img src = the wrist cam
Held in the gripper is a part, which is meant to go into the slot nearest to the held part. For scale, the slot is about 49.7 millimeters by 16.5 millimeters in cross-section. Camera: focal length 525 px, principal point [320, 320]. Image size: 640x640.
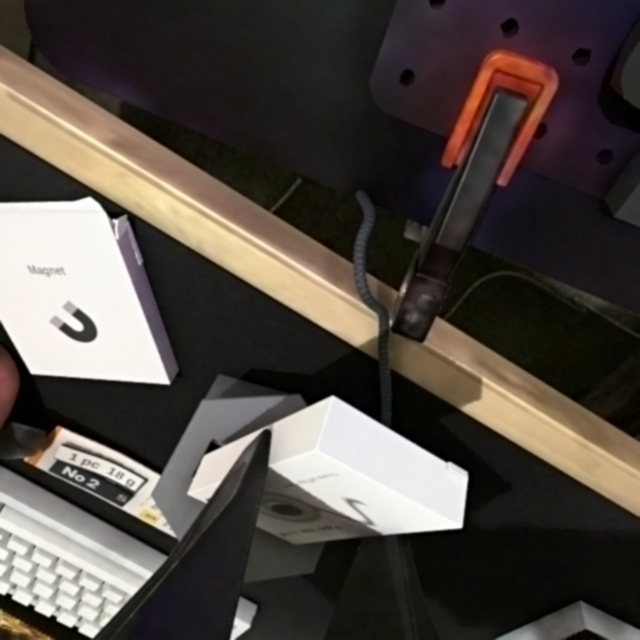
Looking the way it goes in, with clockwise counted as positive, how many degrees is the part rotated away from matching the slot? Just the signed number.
-1.9

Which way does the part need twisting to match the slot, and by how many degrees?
Clockwise, 1.9°

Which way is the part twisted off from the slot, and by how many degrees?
Counterclockwise, 1.9°

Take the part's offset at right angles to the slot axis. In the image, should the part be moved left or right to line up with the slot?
Right

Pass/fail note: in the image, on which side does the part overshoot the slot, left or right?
Left

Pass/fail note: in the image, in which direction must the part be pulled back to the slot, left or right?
Right

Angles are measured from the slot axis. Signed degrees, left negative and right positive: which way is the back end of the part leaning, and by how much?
+19.0°

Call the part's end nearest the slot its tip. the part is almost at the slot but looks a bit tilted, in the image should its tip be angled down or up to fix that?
its tip should be angled up.

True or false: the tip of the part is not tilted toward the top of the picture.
True

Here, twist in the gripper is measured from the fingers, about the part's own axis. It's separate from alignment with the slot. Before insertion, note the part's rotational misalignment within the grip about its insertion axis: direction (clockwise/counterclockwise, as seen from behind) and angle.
Counterclockwise, 2.0°

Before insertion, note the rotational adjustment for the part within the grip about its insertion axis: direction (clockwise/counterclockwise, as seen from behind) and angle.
Clockwise, 2.0°

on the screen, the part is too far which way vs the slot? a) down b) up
a
